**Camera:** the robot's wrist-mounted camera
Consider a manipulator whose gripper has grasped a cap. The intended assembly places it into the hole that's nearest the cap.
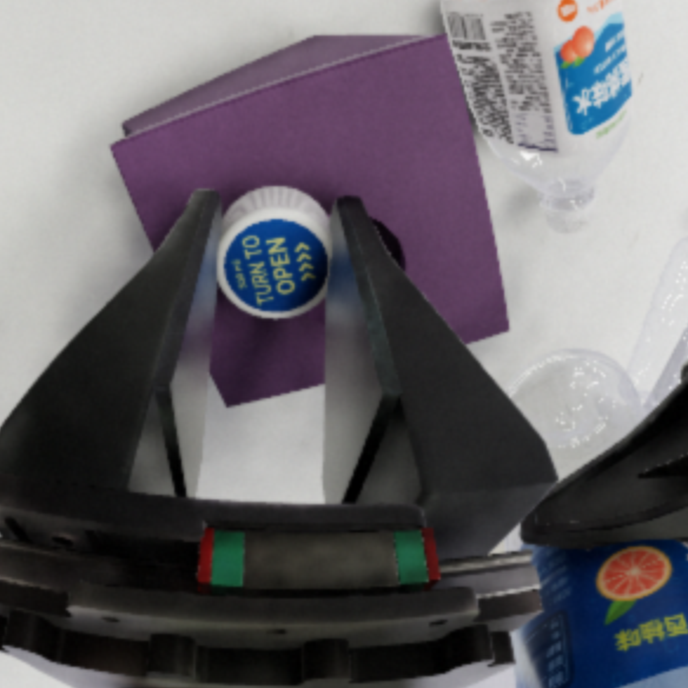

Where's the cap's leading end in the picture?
[275, 240]
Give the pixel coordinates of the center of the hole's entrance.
[344, 272]
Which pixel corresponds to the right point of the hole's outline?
[405, 271]
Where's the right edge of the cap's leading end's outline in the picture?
[332, 238]
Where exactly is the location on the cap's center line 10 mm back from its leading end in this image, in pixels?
[276, 257]
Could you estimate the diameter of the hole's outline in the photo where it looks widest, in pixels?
125 px
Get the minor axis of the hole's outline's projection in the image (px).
114 px
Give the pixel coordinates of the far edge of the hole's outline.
[343, 326]
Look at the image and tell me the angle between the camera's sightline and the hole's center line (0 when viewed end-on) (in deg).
24 degrees
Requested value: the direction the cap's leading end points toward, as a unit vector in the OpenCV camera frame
[-0.02, -0.43, 0.90]
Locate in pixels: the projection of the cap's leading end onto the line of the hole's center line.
[344, 276]
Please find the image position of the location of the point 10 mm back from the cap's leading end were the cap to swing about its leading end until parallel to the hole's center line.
[273, 254]
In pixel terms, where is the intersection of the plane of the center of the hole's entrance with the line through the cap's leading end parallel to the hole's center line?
[276, 237]
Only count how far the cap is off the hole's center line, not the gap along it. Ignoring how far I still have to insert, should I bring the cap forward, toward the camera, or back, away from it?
I should bring it back.
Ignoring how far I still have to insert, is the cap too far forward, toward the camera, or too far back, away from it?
It's too far forward.
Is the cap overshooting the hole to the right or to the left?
left
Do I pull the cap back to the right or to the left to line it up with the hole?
right
